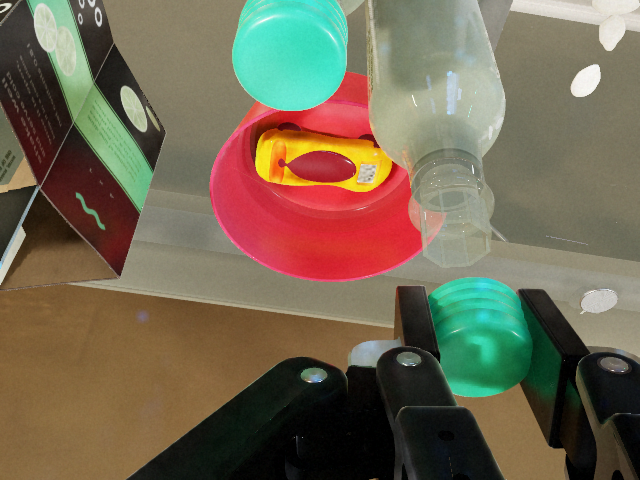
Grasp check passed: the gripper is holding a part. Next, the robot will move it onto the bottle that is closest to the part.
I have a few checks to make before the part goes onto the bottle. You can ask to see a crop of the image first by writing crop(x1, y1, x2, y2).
crop(310, 150, 590, 430)
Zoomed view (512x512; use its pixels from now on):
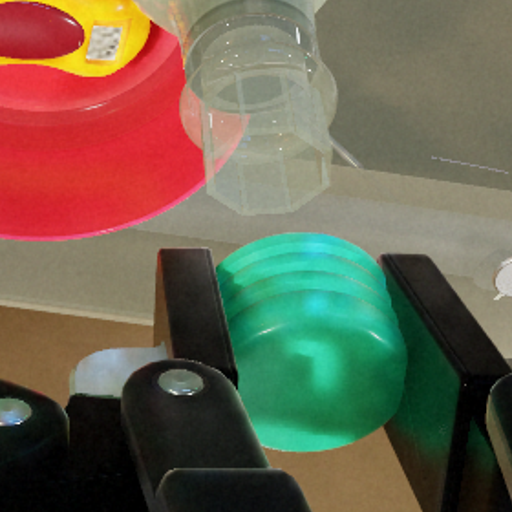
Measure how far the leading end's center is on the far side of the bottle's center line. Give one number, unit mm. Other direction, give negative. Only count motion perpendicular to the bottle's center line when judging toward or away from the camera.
-2.3
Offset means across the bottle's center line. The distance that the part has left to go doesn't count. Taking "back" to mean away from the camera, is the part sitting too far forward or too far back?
too far forward
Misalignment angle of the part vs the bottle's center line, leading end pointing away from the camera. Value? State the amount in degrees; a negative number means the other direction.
8
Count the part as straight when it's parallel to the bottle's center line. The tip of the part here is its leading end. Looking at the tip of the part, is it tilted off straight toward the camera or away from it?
Away
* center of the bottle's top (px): (268, 172)
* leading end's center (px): (292, 300)
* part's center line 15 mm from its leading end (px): (308, 380)
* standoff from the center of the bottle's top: 27.4 mm
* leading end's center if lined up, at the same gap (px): (289, 311)
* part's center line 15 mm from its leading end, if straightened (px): (306, 391)
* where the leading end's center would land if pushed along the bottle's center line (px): (270, 161)
